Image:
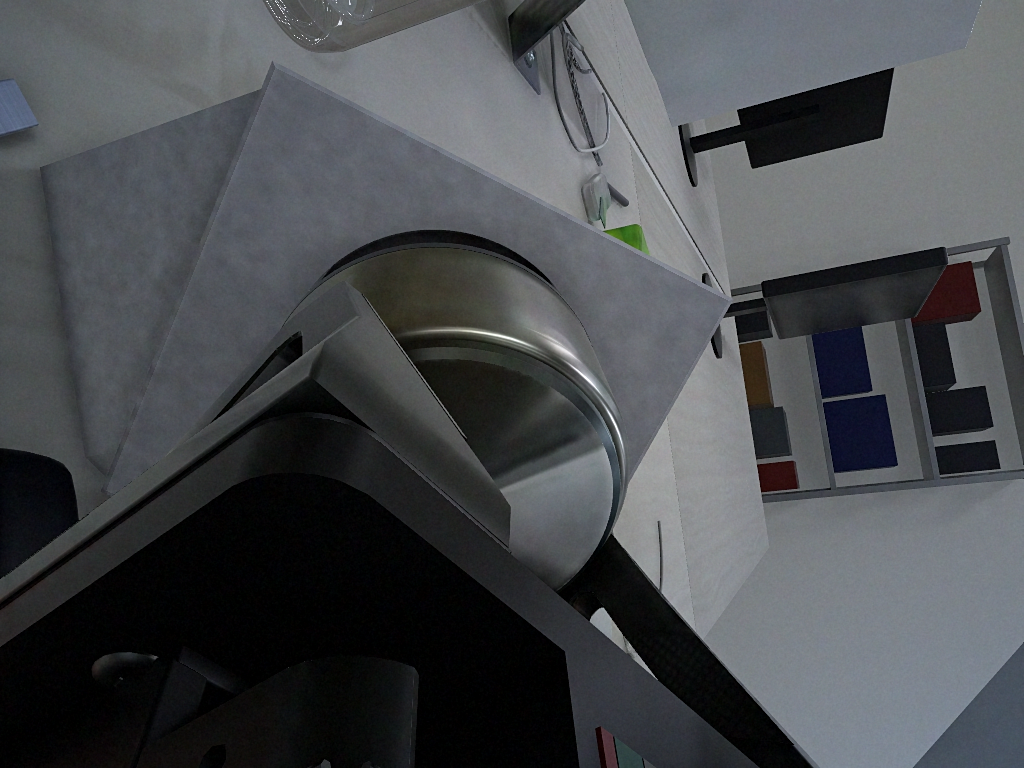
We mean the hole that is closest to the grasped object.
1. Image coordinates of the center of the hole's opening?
(436, 385)
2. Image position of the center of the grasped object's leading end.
(435, 397)
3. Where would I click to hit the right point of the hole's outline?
(587, 392)
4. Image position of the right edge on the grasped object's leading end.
(593, 399)
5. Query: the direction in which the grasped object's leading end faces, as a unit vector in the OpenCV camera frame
[-0.12, -0.51, 0.85]
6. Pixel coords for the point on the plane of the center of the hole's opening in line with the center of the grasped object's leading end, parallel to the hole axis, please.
(436, 380)
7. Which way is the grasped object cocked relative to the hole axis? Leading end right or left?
Left
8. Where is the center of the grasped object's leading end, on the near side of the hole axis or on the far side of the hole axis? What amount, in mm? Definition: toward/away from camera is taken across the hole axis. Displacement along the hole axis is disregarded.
Near side, 1.2 mm
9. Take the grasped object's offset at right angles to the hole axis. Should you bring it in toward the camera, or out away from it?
Out away from it
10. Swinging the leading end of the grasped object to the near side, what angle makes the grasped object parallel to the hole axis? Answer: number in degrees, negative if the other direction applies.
-15
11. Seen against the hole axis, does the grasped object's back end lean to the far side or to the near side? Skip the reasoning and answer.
Far side
